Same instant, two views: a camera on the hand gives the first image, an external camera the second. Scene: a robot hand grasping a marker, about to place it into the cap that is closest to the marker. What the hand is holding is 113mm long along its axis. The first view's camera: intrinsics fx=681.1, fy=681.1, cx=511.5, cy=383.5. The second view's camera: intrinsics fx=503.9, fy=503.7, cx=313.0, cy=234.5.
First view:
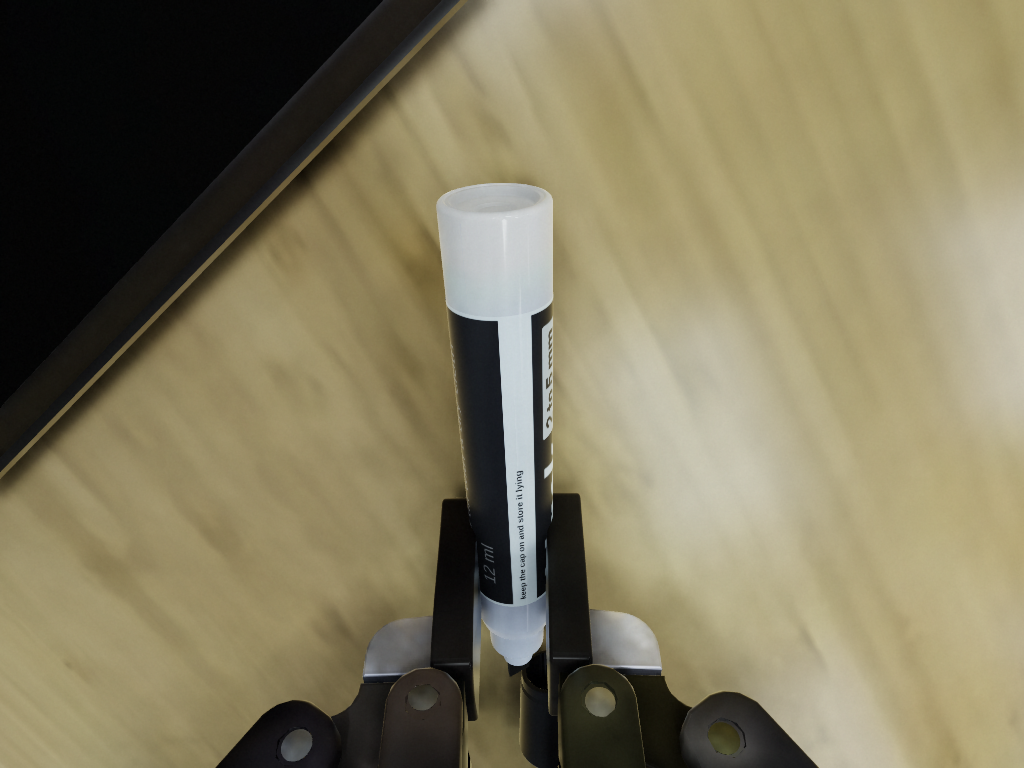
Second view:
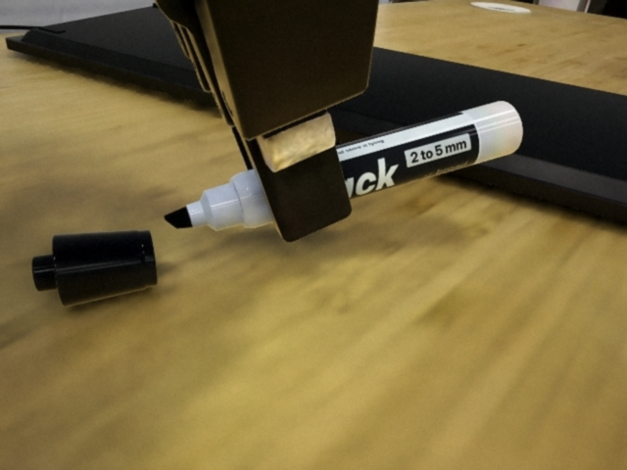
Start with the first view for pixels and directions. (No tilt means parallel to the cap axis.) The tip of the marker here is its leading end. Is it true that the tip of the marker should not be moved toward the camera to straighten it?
No
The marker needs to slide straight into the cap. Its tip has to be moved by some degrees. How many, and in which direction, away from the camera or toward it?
11 degrees, toward the camera.
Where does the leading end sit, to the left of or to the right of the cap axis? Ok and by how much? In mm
Left, 9.0 mm
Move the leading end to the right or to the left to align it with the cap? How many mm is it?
Right, 9.0 mm
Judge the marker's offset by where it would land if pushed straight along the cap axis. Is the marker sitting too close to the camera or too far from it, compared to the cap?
Too close
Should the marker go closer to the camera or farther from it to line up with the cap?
Farther
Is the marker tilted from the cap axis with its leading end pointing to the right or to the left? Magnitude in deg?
Left, 1 deg
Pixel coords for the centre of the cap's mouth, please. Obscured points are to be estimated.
(552, 670)
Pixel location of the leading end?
(515, 672)
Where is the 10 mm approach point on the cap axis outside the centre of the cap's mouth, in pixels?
(550, 637)
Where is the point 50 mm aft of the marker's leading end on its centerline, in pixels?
(506, 513)
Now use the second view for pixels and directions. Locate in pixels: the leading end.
(165, 221)
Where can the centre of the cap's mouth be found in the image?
(153, 257)
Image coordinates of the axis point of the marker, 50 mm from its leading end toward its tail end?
(329, 175)
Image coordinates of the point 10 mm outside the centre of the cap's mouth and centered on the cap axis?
(191, 252)
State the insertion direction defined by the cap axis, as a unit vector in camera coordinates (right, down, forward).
[-0.92, 0.13, -0.36]
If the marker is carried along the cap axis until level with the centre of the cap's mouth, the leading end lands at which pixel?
(147, 223)
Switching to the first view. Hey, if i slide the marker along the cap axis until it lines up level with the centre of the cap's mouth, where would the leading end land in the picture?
(516, 688)
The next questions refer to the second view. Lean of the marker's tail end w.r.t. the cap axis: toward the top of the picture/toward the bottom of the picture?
Up
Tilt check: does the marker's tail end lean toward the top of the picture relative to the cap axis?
Yes
